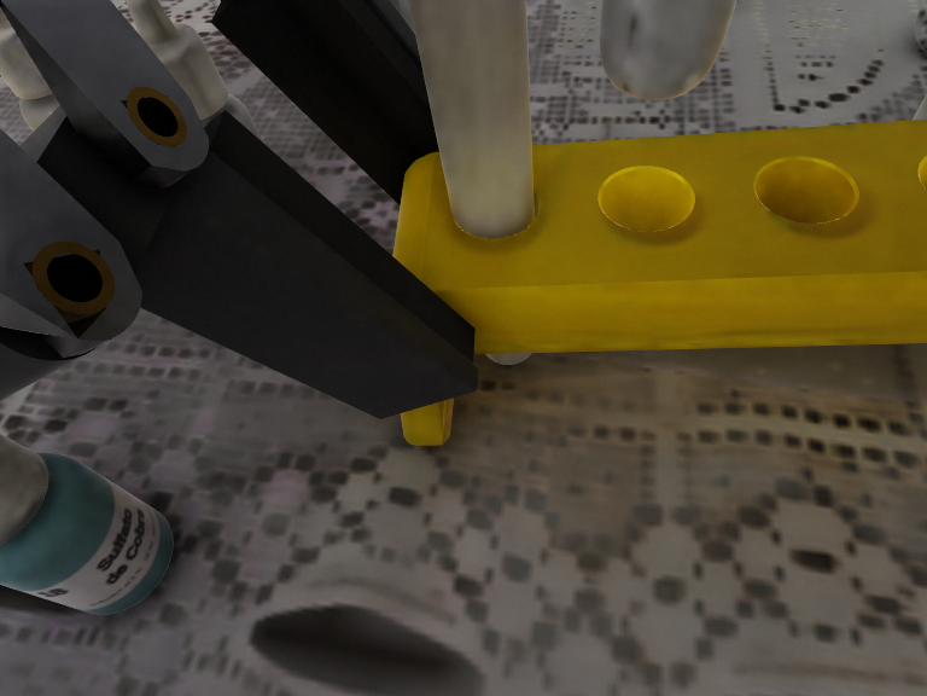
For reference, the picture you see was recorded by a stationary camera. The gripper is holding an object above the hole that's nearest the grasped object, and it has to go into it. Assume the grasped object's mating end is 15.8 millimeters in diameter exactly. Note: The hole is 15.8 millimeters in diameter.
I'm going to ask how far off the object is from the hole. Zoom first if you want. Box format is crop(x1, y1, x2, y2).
crop(440, 0, 870, 430)
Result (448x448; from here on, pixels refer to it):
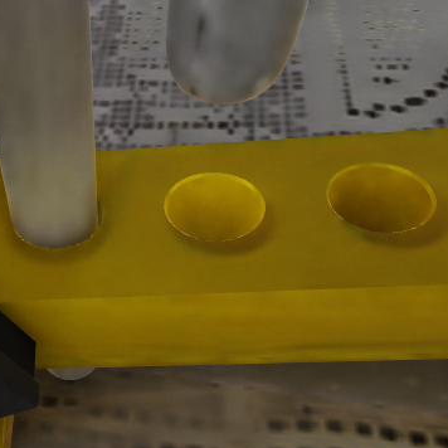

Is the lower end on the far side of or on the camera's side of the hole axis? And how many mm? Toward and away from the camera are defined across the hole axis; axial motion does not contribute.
camera's side, 6.3 mm

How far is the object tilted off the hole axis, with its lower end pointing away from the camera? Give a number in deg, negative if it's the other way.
0

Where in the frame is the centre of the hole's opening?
(214, 205)

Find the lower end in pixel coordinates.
(220, 80)

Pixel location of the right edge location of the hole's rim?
(262, 209)

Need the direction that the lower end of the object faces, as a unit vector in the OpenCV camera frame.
[0.07, 0.54, 0.84]

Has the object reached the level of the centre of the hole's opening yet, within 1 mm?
no

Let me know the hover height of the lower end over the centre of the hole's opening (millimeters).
27.7 mm

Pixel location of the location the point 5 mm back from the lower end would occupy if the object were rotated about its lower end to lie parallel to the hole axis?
(225, 45)

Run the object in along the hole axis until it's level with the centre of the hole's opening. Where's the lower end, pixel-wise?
(198, 230)
